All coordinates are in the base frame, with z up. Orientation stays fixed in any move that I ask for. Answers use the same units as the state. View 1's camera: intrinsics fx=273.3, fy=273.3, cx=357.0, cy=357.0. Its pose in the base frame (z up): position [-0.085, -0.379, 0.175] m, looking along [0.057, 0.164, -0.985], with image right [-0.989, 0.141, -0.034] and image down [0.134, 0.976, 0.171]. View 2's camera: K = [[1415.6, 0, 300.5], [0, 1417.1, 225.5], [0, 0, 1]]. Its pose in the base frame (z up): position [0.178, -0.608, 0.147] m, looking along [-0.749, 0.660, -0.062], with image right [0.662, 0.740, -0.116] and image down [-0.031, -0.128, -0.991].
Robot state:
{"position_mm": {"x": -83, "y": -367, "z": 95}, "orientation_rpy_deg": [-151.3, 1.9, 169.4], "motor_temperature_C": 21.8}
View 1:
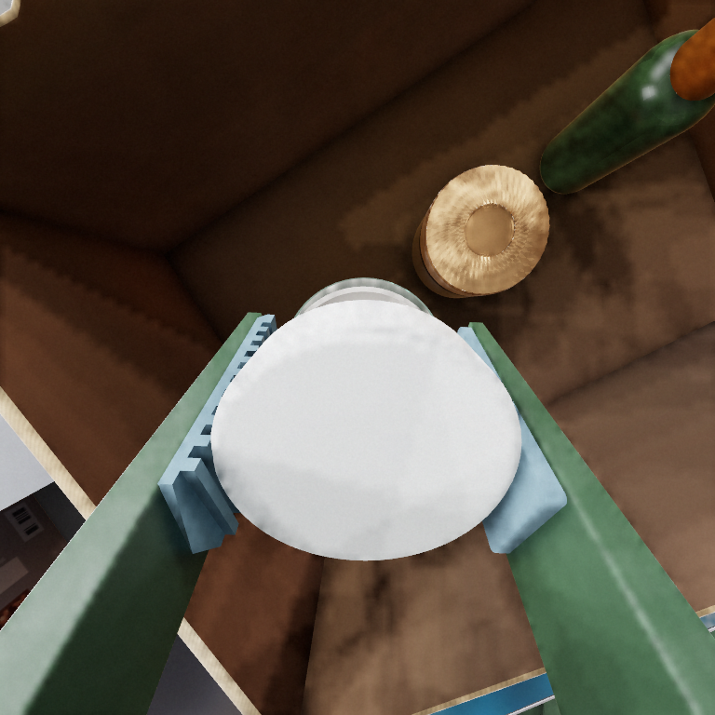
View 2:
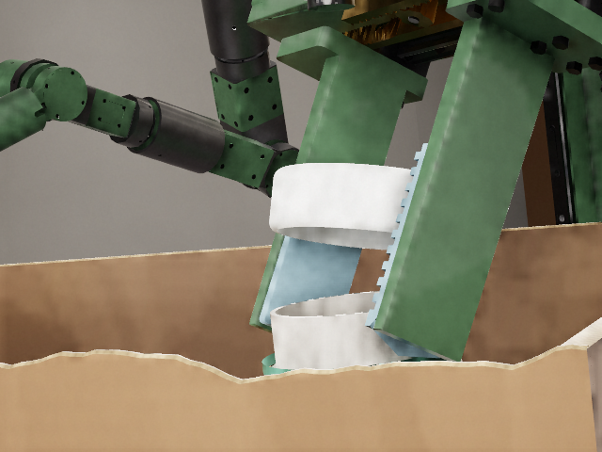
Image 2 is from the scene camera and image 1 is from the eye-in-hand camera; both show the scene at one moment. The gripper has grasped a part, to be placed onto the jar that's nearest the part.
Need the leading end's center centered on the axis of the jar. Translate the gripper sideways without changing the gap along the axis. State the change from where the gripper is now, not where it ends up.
{"x": 0, "y": -7, "z": 0}
